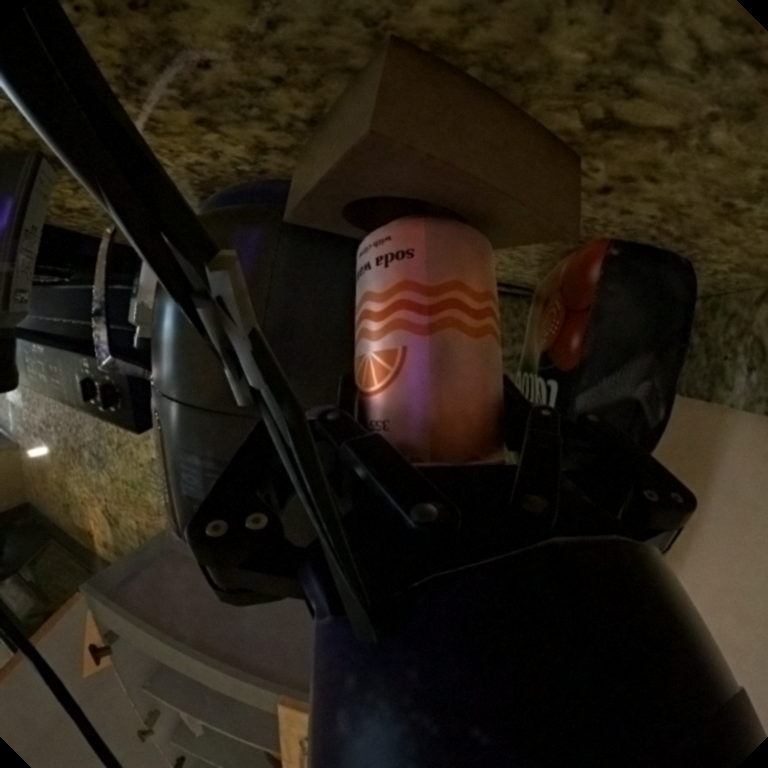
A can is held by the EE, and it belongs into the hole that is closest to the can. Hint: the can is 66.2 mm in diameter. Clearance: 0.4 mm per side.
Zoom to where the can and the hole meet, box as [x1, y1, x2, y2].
[230, 60, 670, 500]
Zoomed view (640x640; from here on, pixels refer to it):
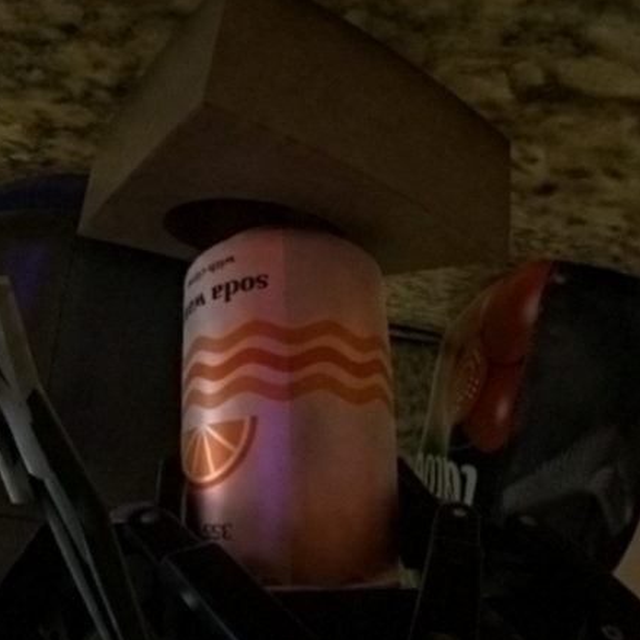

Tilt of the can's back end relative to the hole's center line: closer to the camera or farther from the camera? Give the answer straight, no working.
Closer

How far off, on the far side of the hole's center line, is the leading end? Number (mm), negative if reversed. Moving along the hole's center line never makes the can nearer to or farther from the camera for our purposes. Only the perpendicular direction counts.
-1.3

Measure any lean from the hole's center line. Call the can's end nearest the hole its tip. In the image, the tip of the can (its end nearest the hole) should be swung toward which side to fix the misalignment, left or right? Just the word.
right
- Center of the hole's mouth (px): (257, 237)
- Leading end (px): (282, 259)
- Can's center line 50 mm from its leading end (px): (287, 399)
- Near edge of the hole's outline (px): (260, 200)
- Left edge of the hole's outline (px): (163, 226)
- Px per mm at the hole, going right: 2.9
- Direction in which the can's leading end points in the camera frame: [0.00, -0.99, 0.11]
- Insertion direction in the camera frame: [0.15, -0.98, -0.12]
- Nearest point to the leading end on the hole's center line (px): (255, 256)
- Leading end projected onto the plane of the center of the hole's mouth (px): (285, 240)
